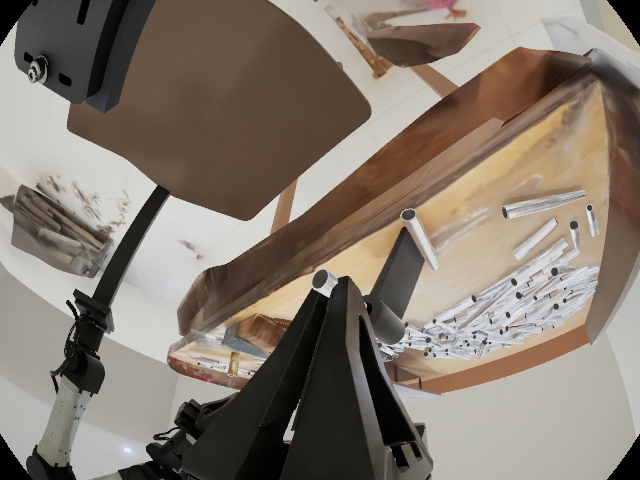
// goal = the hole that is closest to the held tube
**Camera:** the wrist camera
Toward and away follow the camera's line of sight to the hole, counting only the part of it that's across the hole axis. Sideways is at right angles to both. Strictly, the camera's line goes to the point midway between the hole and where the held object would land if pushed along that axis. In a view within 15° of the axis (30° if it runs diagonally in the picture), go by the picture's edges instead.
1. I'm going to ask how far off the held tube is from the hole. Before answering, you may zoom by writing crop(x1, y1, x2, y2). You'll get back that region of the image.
crop(330, 260, 430, 360)
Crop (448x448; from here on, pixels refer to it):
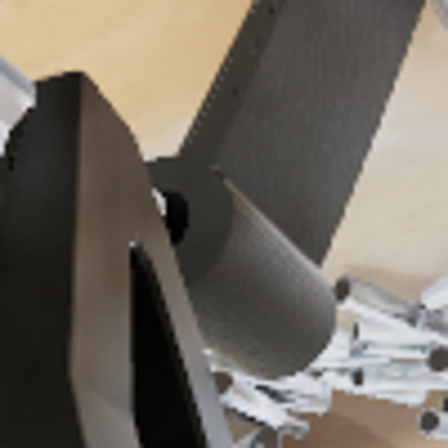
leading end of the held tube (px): (141, 215)
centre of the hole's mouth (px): (160, 224)
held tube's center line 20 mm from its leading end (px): (62, 160)
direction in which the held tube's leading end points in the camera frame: [0.49, 0.47, 0.73]
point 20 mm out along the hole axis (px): (75, 153)
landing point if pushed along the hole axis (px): (184, 249)
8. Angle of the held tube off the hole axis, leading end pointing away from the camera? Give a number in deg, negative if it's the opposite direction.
9.7
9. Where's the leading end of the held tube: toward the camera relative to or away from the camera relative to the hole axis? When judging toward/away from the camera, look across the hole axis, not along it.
toward
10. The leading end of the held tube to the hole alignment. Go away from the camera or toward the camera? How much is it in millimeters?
away, 5 mm
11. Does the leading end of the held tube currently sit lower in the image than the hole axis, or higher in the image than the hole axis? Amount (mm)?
lower, 1 mm
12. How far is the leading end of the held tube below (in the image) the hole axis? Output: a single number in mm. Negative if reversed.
1
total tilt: 9.9°
